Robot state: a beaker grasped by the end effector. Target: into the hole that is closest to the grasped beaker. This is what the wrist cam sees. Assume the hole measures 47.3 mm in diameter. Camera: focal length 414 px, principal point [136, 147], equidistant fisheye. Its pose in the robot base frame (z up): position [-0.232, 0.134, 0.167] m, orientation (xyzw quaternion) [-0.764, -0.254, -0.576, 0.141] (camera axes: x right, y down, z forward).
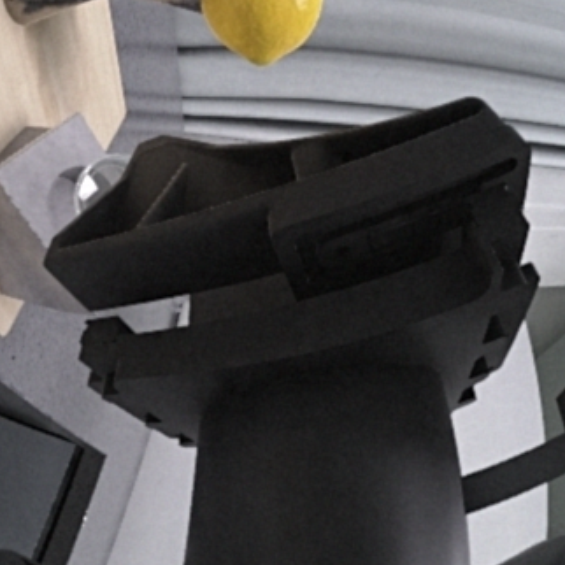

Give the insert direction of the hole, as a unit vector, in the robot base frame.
[0.58, 0.00, -0.82]
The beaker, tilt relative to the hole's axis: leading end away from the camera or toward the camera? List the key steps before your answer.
Leading end at [109, 196]
10 mm back along its center line: [121, 199]
If it were straight, that would be at [122, 192]
The difference has a component of 2.0 px toward the camera
At about 1.6 px/mm, that's 2.0 / 1.6 = 1.2 mm
Its rear end leans asin(1.2 / 10) = 7° that way, so its leading end points away from the camera
Answer: Away
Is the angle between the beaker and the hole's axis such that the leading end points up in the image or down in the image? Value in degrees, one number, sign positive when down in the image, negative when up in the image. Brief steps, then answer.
Leading end at [109, 196]
10 mm back along its center line: [121, 199]
If it were straight, that would be at [122, 192]
The difference has a component of 5.9 px down in the image
At about 2.12 px/mm, that's 5.9 / 2.12 = 2.8 mm
Its rear end leans asin(2.8 / 10) = 16° that way, so its leading end points up in the image
Answer: -16
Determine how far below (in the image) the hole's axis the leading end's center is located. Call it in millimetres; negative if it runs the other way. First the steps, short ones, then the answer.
Leading end at [109, 196], hole at [85, 208]
Gap along the axis ≈ 24.1 mm
Pushed straight in, it lands at [82, 203]
Its miss has a component of 6.0 px up in the image
Scale that way ≈ 1.86 px/mm
Offset = 6.0 / 1.86 = 3.2 mm
Answer: -3.2
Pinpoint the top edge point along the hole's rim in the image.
[74, 166]
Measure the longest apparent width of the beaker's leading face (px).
84
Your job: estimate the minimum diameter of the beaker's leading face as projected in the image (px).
69
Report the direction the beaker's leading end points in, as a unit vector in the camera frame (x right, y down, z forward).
[-0.61, -0.04, 0.79]
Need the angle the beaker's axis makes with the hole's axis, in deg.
18
